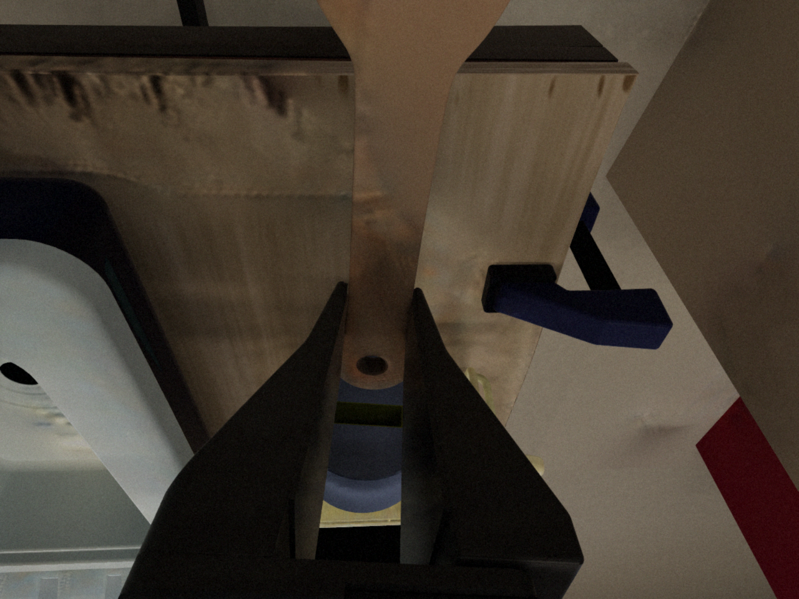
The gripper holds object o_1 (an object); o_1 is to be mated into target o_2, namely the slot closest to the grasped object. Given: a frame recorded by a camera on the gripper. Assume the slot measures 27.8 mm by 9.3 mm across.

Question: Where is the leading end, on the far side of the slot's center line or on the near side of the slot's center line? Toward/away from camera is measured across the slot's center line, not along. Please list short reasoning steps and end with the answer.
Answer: Leading end at (370, 381), slot at (366, 414)
Gap along the axis ≈ 30.4 mm
Pushed straight in, it lands at (366, 428)
Its miss has a component of 14.1 px to the near side
Scale that way ≈ 2.27 px/mm
Offset = 14.1 / 2.27 = 6.2 mm
=> near side

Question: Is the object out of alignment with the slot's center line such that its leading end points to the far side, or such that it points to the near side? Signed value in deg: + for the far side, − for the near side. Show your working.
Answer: Leading end at (370, 381)
50 mm back along its center line: (383, 269)
If it were straight, that would be at (380, 270)
The difference has a component of 1.6 px to the far side
At about 2.44 px/mm, that's 1.6 / 2.44 = 0.7 mm
Its tail end leans asin(0.7 / 50) = 1° that way, so its leading end points to the near side
=> -1
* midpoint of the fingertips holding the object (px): (381, 301)
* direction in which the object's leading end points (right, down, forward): [-0.11, 0.72, 0.69]
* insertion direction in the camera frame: [-0.09, 0.71, 0.70]
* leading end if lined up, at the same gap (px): (370, 366)
